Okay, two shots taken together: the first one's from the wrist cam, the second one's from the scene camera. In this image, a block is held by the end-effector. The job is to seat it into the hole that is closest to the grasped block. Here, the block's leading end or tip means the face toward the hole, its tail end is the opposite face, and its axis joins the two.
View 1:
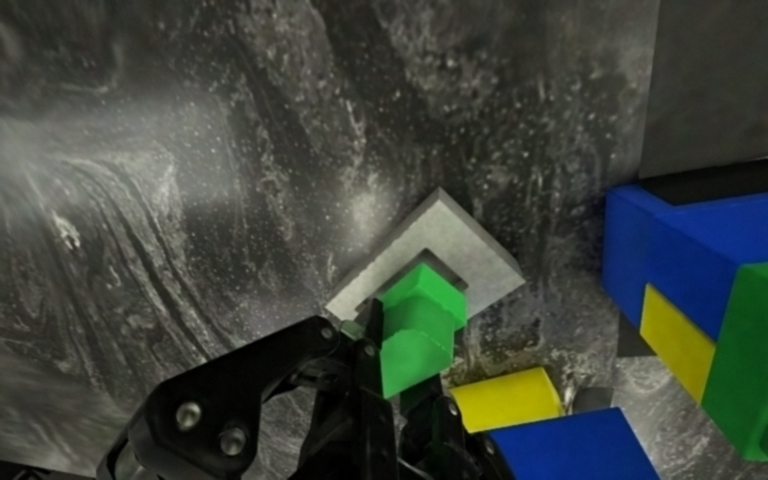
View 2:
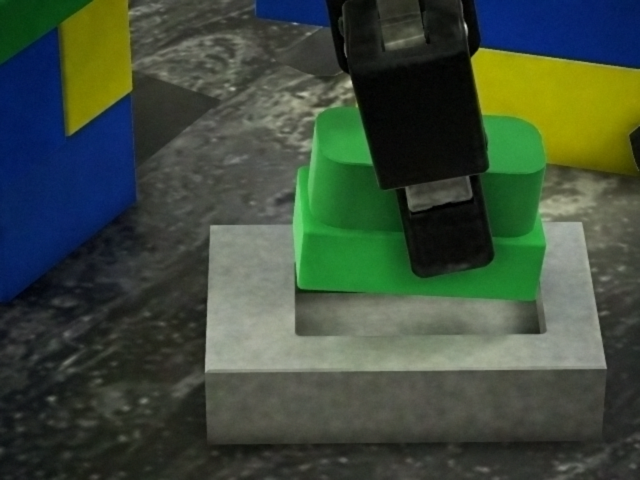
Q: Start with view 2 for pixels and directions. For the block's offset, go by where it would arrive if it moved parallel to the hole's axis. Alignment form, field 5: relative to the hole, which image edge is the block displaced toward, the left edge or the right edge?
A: Left edge
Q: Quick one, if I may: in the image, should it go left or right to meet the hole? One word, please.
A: right
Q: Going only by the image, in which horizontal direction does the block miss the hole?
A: Leftward
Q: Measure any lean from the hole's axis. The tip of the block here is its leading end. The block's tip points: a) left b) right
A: a
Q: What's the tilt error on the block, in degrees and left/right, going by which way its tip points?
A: 6° left
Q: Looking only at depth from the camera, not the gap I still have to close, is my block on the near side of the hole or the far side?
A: It's on the near side.
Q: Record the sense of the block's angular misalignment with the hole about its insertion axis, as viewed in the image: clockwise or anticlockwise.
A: anticlockwise
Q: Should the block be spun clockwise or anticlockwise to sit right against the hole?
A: clockwise
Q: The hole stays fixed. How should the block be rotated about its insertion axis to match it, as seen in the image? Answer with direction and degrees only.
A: clockwise 2 degrees
